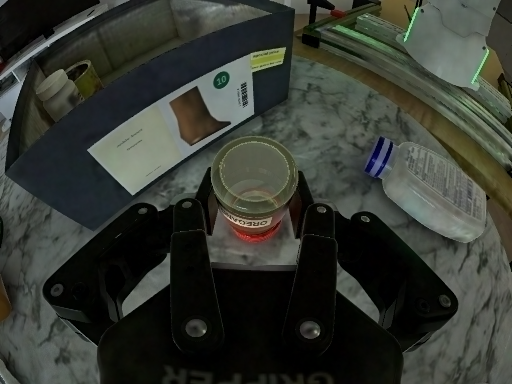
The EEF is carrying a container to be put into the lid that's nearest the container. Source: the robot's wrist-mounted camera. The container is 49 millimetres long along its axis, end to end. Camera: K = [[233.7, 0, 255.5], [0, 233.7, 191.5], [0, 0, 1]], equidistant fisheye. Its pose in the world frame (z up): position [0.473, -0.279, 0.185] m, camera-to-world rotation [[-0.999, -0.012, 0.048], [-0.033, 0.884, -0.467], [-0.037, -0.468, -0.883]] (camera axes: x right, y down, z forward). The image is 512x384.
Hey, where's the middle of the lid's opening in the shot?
(255, 211)
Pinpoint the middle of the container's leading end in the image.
(252, 205)
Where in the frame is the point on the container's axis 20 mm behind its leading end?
(253, 193)
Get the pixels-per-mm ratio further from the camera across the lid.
1.2
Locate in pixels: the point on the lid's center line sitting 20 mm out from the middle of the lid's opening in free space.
(253, 200)
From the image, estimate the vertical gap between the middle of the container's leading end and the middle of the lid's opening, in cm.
2.8
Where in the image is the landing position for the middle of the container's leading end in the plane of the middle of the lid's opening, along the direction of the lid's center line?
(254, 220)
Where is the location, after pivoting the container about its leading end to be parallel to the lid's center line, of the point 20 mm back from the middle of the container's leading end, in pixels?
(250, 191)
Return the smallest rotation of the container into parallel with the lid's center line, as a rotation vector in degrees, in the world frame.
[3, 4, 0]
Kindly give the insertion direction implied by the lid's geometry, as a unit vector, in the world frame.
[0.00, 0.00, -1.00]
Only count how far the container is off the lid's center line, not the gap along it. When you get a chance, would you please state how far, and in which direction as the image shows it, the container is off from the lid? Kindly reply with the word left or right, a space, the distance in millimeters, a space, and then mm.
left 2 mm
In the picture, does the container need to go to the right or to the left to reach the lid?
It needs to go to the right.
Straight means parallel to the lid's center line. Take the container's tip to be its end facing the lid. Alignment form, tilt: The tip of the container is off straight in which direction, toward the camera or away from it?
The tip is off straight by 3° away from the camera.
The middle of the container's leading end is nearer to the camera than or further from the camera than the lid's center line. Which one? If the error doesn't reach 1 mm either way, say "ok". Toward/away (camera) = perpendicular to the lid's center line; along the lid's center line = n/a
Nearer
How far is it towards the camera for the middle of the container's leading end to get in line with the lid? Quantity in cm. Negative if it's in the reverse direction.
-0.8
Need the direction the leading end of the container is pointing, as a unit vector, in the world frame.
[0.08, -0.05, -1.00]
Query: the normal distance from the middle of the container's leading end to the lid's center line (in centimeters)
0.8
